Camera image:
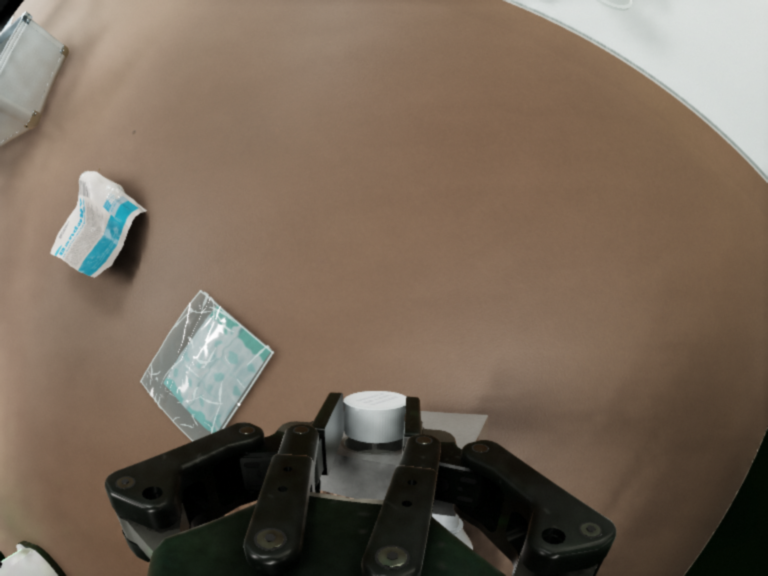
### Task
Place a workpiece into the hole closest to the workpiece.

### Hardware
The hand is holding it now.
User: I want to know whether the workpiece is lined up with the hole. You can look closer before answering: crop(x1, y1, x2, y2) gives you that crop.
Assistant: crop(310, 360, 450, 500)
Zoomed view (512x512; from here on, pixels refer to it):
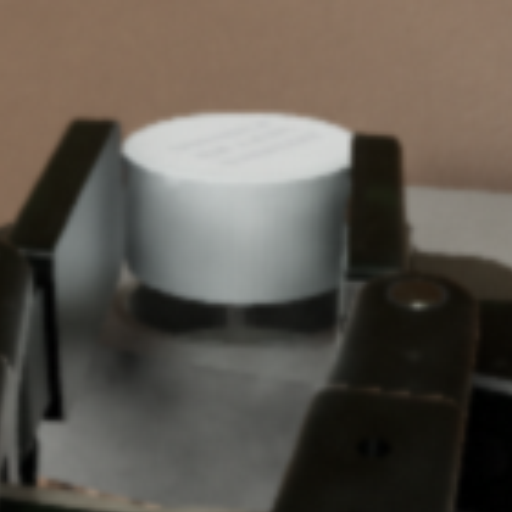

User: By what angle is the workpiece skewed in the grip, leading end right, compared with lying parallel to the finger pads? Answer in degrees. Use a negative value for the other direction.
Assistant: 3

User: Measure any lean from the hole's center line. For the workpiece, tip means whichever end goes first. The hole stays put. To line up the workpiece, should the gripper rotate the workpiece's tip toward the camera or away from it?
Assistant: Rotate the tip 4° toward the camera.

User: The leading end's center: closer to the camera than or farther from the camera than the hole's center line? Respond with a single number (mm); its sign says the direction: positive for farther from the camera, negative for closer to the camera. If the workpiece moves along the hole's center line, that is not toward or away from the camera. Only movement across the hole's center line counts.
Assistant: -8.5

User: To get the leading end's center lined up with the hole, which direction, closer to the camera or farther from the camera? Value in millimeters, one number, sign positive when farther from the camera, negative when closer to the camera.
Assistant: 8.5

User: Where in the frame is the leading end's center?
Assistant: [244, 258]

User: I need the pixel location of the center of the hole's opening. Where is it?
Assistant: [241, 302]

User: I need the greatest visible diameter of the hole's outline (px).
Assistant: 230 px

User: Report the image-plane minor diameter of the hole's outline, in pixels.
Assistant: 74 px

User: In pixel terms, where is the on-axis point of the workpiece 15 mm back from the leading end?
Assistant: [244, 147]

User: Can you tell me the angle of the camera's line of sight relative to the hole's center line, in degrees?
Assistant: 71 degrees

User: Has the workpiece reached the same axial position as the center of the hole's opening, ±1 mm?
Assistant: no

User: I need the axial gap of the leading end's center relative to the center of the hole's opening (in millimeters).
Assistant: 8.9 mm

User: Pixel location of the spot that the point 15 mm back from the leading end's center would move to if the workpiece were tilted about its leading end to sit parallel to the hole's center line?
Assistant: [244, 145]

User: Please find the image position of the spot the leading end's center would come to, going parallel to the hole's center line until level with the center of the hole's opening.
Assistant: [244, 323]
